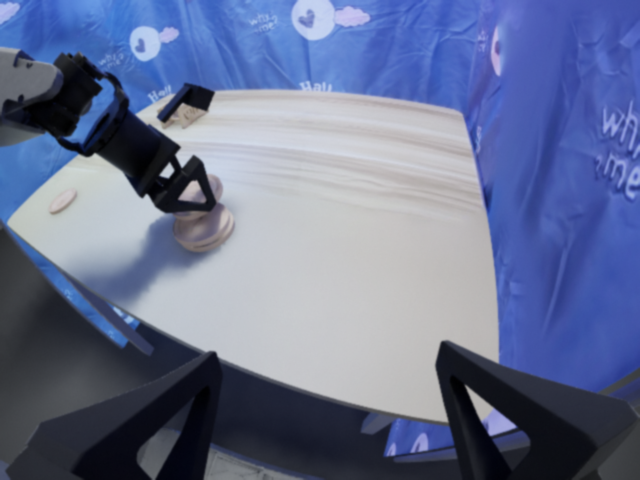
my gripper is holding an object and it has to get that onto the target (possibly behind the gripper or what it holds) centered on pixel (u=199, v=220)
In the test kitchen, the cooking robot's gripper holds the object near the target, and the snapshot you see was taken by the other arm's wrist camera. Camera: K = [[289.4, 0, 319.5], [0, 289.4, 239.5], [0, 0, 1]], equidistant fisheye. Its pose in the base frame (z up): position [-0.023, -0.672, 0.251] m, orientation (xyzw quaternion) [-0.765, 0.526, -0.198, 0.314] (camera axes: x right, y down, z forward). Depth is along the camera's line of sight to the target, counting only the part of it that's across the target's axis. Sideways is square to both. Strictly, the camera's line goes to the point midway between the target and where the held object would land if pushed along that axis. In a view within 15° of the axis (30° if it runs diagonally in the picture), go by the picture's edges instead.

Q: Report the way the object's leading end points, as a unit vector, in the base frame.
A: [0.17, -0.05, -0.98]

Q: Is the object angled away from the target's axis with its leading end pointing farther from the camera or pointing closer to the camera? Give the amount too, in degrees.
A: 4° farther

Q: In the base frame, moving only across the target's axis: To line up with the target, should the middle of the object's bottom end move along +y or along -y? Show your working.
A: Move right ≈ -6.8 mm, along [0.79, -0.61, 0.00]
Move farther from the camera ≈ -30.2 mm, along [0.61, 0.79, 0.00]
y: -6.8 × -0.61 + -30.2 × 0.79 = -19.7 mm
So: -y

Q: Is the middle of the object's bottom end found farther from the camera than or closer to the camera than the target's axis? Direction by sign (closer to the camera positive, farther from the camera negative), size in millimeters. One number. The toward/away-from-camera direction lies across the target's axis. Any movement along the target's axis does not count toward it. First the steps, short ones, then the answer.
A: Leading end at (196, 198), target at (199, 220)
Gap along the axis ≈ 13.8 mm
Pushed straight on, it lands at (199, 205)
Its miss has a component of 13.1 px farther from the camera
Scale that way ≈ 0.43 px/mm
Offset = 13.1 / 0.43 = 30.5 mm
So: -30.5

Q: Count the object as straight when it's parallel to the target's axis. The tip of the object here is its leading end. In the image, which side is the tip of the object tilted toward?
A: Right

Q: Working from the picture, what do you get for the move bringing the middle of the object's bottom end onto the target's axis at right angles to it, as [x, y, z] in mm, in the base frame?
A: [-23.7, -19.9, 0.0]

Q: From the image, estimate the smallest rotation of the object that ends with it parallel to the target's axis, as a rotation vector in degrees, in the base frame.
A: [3, 10, 0]

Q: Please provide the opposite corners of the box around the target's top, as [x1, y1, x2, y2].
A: [172, 200, 228, 242]

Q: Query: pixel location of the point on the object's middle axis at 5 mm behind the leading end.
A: (195, 195)

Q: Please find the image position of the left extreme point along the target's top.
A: (172, 231)

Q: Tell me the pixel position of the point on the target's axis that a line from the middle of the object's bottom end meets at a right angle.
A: (196, 212)
